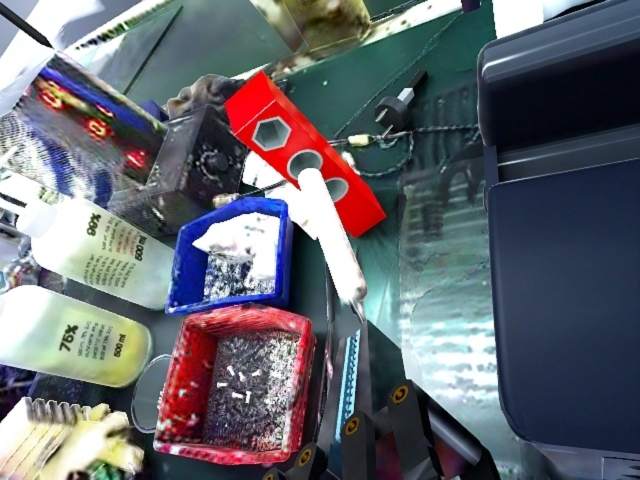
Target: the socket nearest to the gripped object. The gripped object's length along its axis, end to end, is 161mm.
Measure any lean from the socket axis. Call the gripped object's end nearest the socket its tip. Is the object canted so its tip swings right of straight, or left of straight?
Right
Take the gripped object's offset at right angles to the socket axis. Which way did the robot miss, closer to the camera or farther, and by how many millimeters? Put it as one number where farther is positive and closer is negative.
+3 mm
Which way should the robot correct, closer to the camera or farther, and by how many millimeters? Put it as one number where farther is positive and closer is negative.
-3 mm
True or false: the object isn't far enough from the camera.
False
